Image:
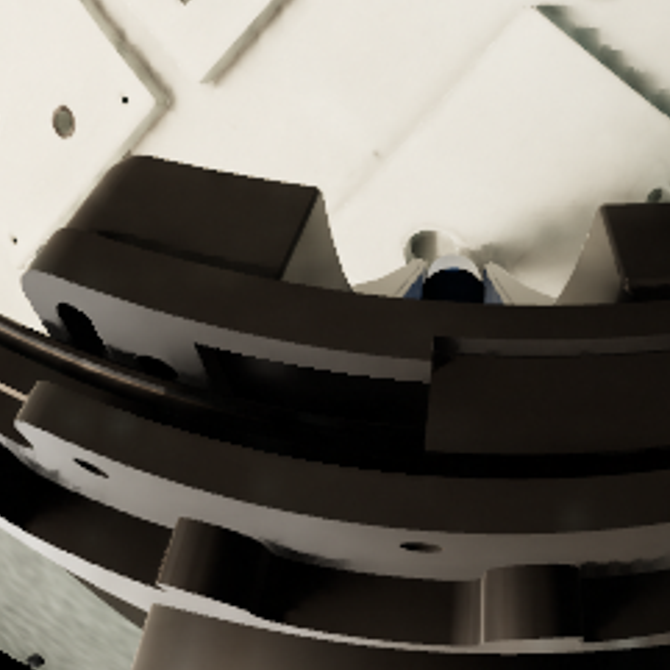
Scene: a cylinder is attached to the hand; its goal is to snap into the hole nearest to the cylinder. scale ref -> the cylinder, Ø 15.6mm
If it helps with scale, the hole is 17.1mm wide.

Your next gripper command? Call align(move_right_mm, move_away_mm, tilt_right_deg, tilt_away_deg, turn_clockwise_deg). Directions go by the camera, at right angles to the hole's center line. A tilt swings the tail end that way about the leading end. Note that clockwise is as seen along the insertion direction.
align(-8.5, -3.4, 0, 13, 0)
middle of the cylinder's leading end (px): (453, 278)
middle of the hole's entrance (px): (431, 254)
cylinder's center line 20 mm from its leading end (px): (453, 285)
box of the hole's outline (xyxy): [404, 229, 458, 279]
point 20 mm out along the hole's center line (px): (424, 273)
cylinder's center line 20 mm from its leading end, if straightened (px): (448, 300)
